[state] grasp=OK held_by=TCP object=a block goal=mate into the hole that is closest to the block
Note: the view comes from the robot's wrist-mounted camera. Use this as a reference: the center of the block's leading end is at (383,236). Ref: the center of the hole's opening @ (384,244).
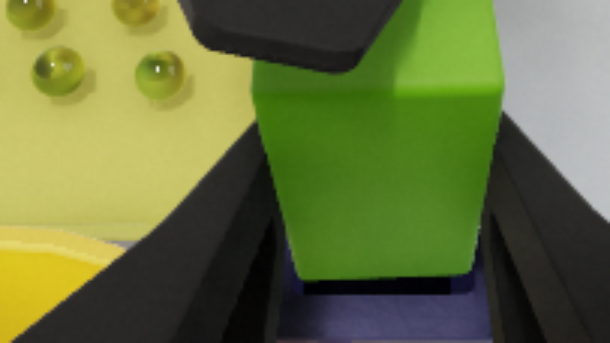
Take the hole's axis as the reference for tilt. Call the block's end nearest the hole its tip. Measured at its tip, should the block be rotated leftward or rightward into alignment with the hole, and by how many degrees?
Leftward, 3°
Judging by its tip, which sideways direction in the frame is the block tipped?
Right
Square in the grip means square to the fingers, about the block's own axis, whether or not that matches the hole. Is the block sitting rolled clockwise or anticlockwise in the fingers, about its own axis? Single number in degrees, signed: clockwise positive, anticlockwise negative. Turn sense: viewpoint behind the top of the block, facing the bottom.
-1
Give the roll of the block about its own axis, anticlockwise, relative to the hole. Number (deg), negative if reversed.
1
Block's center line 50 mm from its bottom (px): (378,75)
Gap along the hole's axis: 3.4 mm
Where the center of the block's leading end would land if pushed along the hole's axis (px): (383,244)
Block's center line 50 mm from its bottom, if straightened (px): (399,70)
